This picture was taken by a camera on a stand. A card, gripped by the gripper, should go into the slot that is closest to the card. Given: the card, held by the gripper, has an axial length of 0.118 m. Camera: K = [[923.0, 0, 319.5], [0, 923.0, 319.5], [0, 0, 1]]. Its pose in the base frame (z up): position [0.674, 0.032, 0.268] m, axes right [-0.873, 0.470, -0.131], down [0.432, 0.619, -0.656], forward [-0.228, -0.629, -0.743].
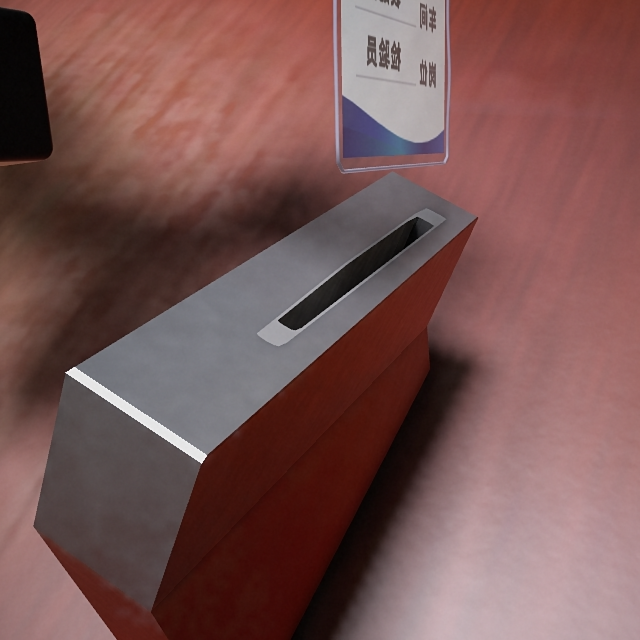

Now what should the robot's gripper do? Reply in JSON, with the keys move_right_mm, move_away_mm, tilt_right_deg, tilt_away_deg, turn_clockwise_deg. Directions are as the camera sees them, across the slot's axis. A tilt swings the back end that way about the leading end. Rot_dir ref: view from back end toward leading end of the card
{"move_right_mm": 0.7, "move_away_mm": 0.1, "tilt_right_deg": 23, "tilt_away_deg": -21, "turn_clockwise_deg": 0}
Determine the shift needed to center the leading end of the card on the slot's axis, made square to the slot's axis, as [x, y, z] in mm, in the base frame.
[-0.5, 0.4, -0.3]
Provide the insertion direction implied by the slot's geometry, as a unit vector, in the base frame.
[0.48, 0.00, -0.88]
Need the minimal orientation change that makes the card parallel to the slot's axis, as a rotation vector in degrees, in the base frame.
[-26, -4, -15]
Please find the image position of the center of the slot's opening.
(364, 265)
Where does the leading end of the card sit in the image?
(400, 168)
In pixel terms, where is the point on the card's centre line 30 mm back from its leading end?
(400, 27)
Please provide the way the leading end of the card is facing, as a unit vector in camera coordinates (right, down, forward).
[0.02, 0.98, 0.18]
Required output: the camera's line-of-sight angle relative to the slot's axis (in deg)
61.5°
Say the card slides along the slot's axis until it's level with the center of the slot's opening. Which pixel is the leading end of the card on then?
(361, 264)
